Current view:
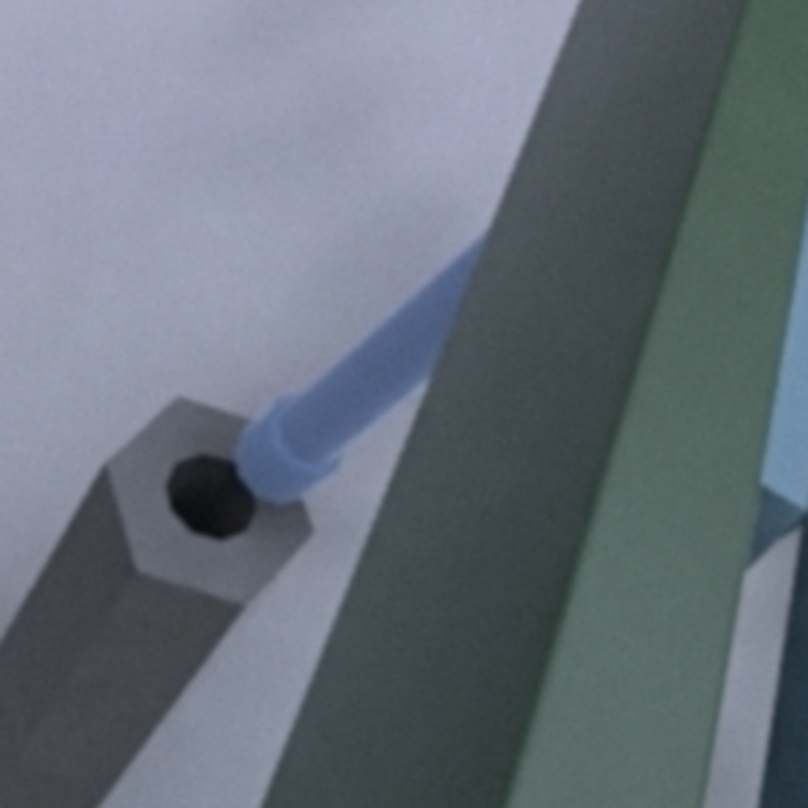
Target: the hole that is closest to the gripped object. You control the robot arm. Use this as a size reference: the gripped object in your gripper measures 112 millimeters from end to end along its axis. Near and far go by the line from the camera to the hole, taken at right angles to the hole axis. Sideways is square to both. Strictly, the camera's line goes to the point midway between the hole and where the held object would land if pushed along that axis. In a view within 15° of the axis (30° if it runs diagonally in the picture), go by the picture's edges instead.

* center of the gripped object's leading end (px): [271, 464]
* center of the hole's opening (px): [211, 496]
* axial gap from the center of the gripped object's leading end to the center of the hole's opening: 3.9 mm
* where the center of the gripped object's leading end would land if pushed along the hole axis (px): [256, 486]
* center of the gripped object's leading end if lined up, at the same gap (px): [225, 474]
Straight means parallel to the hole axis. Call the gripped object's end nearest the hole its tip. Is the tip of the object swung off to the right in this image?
No.
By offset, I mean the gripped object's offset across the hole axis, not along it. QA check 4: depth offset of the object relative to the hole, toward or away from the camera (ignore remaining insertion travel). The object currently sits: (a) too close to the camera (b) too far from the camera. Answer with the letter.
b
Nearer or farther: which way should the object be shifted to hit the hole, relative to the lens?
Nearer
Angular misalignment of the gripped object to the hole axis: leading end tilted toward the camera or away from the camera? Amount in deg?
5.6° away
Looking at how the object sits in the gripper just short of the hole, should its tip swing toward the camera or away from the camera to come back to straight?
Its tip should swing 5.6° toward the camera.
